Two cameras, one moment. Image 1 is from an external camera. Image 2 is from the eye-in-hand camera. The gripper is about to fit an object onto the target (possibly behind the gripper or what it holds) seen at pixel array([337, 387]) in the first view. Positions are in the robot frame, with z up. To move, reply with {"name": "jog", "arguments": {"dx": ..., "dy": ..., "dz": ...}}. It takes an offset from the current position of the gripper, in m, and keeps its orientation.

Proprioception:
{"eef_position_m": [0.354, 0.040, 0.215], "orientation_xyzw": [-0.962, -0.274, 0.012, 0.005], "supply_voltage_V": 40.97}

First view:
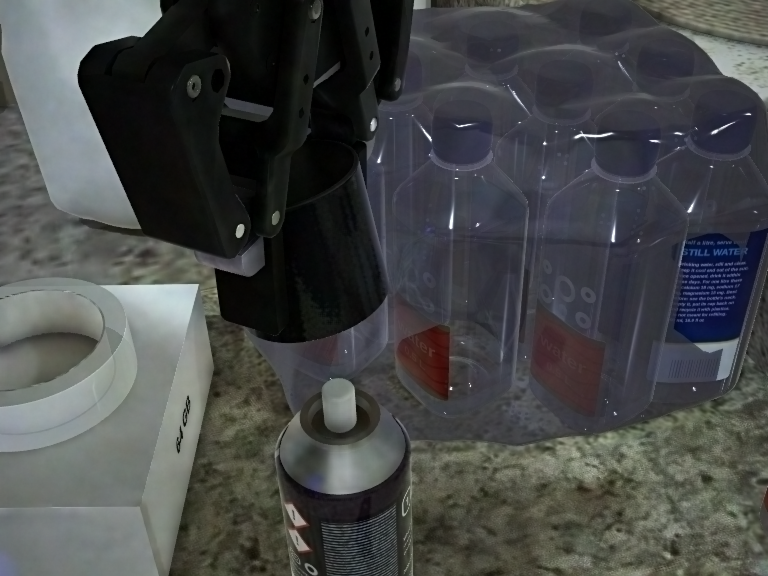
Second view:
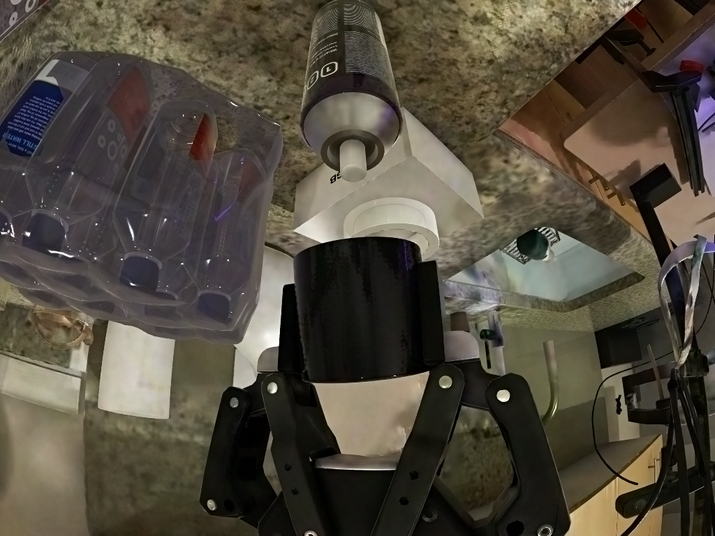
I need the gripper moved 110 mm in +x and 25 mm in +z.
{"name": "jog", "arguments": {"dx": 0.110, "dy": 0.000, "dz": 0.025}}
